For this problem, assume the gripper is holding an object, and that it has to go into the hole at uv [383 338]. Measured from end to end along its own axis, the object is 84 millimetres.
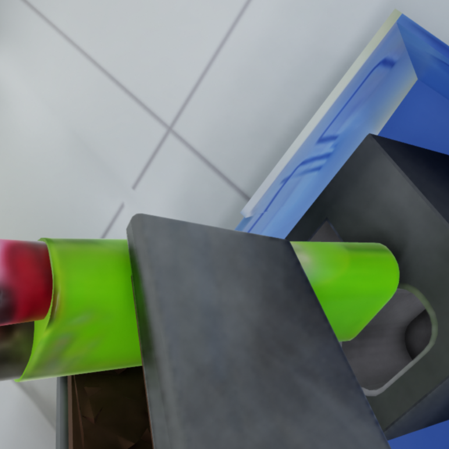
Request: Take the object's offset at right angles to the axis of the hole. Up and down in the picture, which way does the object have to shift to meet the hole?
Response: Down
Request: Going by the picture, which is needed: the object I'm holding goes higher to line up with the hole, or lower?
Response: lower
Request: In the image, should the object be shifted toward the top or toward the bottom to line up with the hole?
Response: Toward the bottom
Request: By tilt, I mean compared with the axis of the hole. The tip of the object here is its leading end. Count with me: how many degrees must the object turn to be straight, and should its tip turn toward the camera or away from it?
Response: 4 degrees, away from the camera.
